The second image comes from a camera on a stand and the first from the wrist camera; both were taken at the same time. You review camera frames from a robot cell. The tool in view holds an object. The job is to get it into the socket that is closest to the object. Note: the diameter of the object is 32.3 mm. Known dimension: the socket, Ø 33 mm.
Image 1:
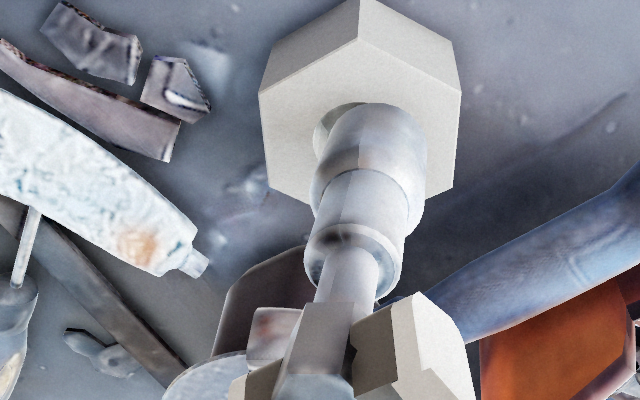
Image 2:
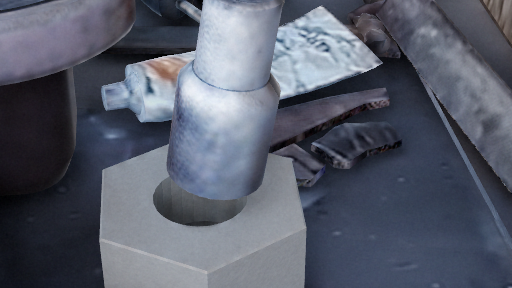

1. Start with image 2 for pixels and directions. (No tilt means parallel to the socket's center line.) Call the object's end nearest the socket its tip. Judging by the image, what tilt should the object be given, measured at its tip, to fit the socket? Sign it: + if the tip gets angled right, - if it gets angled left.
9°

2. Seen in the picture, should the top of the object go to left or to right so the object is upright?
left

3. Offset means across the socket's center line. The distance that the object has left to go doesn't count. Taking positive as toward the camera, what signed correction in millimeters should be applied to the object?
-10.2 mm

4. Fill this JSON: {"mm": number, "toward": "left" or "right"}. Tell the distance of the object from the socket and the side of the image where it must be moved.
{"mm": 5.1, "toward": "left"}

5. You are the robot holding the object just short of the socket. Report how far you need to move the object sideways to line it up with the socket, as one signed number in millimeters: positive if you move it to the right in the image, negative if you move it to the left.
-5.1 mm

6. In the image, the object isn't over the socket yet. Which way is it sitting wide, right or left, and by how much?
Right, 5.1 mm
